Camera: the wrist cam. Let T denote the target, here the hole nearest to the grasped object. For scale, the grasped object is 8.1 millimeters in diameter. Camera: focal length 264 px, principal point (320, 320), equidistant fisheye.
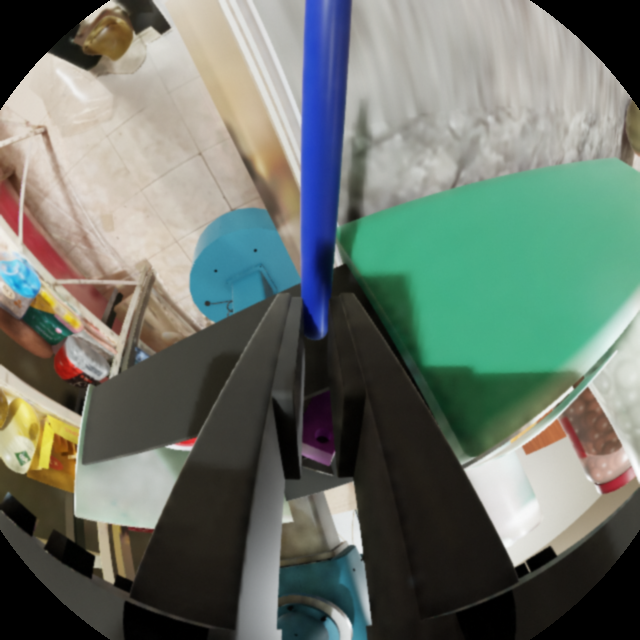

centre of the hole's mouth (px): (322, 435)
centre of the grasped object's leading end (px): (314, 333)
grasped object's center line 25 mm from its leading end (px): (317, 266)
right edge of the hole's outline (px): (331, 436)
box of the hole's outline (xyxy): [314, 428, 331, 443]
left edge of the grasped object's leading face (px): (302, 332)
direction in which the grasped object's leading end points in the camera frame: [-0.04, 0.70, 0.72]
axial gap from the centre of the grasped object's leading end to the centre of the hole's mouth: 102.8 mm
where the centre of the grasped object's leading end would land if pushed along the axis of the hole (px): (311, 438)

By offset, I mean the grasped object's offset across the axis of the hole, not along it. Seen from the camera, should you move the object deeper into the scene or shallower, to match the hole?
Deeper

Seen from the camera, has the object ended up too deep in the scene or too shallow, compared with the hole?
Too shallow
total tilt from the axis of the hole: 0.3°
